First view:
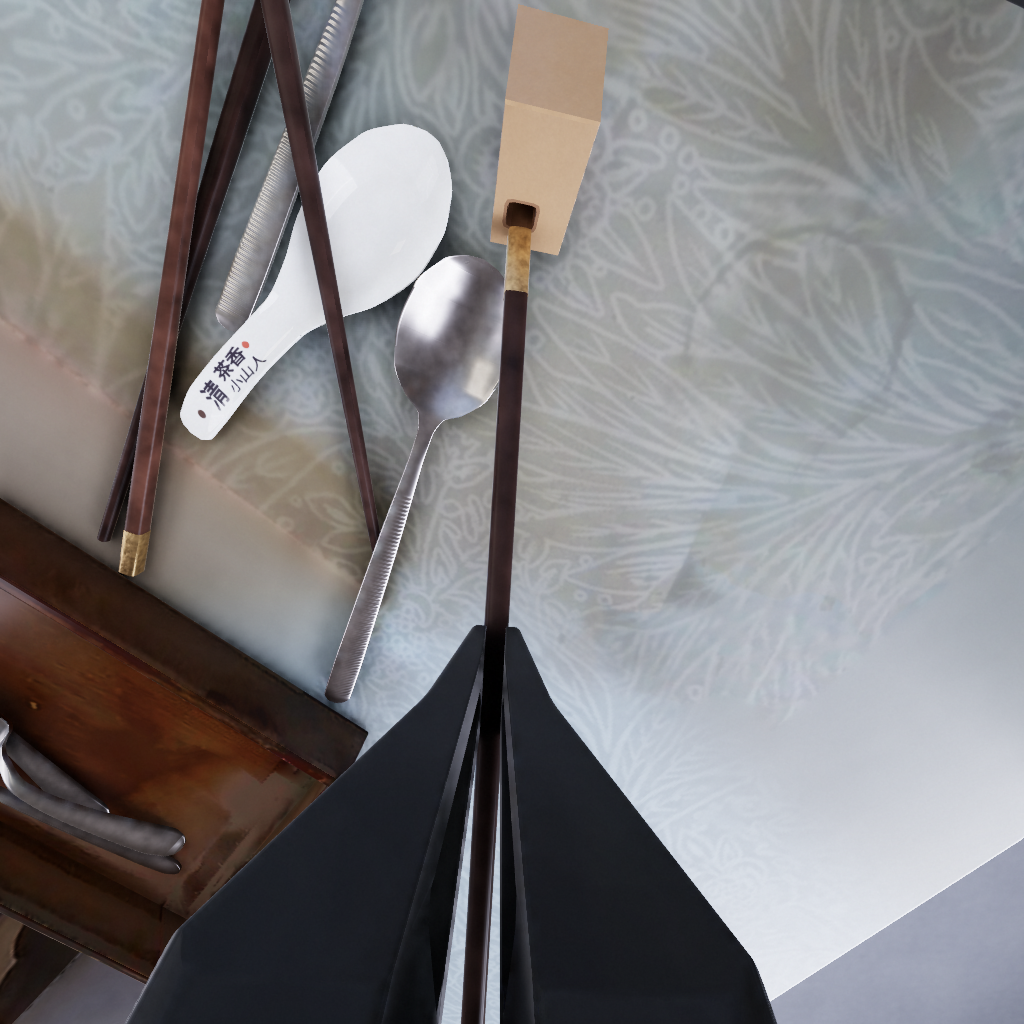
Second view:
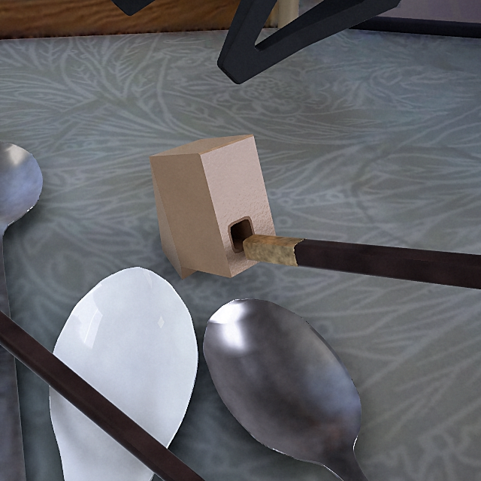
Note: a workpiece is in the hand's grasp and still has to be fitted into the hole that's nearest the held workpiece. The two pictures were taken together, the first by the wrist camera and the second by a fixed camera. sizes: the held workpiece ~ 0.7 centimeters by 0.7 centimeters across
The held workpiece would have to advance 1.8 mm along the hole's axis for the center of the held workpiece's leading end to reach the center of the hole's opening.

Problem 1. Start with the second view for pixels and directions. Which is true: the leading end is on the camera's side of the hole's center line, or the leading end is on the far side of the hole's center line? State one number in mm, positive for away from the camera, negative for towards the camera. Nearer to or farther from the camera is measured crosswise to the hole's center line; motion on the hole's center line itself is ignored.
2.3
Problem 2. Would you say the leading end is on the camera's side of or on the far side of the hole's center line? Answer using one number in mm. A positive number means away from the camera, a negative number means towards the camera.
2.3
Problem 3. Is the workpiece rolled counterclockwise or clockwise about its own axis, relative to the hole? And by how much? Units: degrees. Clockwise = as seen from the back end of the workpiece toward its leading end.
Counterclockwise, 1 degree
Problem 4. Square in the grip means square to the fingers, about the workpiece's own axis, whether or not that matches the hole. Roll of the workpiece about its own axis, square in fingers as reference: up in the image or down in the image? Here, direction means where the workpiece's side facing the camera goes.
Up
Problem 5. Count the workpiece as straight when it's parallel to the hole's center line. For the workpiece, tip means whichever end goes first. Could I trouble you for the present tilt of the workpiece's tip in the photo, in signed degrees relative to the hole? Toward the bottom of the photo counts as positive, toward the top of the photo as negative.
+2°
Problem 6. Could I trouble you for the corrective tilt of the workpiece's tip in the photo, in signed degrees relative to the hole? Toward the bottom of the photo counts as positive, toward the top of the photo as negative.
-2°
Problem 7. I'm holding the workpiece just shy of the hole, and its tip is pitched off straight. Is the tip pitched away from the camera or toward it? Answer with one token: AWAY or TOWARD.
TOWARD
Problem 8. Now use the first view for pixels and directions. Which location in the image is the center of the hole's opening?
x=520, y=216
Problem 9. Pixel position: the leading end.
x=519, y=233
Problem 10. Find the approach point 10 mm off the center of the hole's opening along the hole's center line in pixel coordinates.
x=517, y=246
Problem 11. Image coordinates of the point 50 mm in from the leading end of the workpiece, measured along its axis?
x=510, y=387
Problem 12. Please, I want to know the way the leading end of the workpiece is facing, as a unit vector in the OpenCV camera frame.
[0.05, -0.98, 0.18]
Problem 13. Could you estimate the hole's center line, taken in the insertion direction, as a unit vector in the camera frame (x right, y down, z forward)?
[0.11, -0.98, 0.18]
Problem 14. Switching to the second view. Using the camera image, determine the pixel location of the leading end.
x=249, y=246
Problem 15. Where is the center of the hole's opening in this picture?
x=242, y=234
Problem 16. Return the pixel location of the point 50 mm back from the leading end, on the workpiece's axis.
x=388, y=261
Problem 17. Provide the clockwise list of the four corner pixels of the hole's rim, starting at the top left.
x=229, y=226, x=248, y=217, x=254, y=242, x=235, y=252
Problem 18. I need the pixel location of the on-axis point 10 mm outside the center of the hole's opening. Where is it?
x=263, y=237
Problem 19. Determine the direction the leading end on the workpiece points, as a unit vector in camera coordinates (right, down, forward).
[-0.68, -0.07, 0.73]
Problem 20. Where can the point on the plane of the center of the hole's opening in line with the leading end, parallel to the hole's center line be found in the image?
x=245, y=246
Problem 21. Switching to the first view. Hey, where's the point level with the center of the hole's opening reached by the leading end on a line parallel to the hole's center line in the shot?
x=519, y=228
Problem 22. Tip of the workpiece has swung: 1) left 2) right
1
